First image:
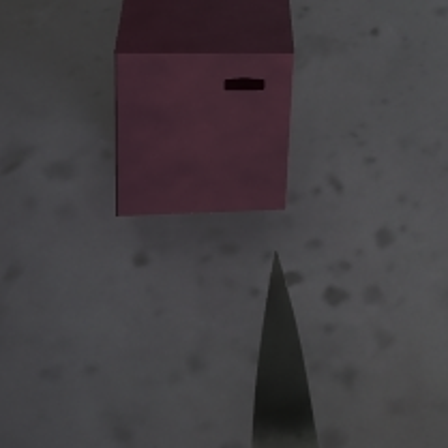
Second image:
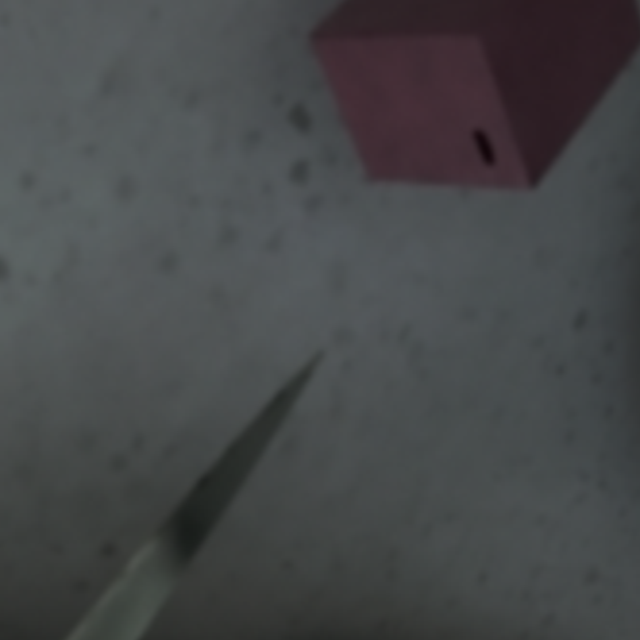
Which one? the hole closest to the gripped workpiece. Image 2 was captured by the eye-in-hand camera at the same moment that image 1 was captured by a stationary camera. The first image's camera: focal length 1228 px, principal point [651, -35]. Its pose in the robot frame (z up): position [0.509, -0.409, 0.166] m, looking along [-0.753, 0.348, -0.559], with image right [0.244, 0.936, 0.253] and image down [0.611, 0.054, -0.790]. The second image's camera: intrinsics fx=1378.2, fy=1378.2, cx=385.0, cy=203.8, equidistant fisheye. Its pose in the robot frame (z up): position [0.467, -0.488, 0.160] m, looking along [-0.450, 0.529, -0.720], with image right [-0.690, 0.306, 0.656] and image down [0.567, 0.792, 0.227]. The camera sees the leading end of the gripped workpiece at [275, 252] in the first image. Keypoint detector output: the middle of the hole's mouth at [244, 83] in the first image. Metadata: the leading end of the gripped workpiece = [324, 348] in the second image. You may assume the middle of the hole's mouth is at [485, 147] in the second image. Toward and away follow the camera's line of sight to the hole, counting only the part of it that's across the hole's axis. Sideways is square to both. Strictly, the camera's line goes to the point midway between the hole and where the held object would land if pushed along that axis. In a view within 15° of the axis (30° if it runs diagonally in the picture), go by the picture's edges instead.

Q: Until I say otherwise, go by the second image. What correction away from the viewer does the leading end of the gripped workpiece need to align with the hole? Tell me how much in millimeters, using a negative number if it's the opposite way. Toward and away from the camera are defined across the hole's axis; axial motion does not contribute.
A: -4.5
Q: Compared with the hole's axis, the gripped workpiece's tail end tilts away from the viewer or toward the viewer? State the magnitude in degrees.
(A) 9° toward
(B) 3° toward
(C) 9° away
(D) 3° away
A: B
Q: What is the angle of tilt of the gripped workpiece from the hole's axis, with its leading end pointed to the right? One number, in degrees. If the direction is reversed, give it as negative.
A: -2
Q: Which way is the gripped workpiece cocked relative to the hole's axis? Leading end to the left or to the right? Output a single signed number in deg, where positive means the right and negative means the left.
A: -2
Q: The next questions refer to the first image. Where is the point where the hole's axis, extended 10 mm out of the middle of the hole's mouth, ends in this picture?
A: [245, 122]
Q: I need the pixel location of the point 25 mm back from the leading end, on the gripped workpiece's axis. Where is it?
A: [281, 398]
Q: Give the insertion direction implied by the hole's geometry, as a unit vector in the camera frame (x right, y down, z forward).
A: [-0.30, -0.41, 0.86]
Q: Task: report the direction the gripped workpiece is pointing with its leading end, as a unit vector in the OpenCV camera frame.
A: [-0.30, -0.35, 0.89]
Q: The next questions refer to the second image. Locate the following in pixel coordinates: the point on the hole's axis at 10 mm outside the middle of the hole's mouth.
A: [444, 197]
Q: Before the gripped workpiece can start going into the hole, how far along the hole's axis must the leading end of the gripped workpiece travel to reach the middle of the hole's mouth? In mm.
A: 33.3 mm
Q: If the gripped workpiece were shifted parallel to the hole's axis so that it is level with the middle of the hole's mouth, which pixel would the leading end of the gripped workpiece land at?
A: [471, 167]
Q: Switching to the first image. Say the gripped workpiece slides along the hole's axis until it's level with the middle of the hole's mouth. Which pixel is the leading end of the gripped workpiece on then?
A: [267, 104]
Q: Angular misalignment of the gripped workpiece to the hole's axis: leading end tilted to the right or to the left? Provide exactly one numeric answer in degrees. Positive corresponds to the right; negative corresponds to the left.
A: 0
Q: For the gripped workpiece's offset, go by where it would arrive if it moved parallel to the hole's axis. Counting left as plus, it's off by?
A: -2.9 mm
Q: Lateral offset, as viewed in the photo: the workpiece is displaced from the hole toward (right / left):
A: Right
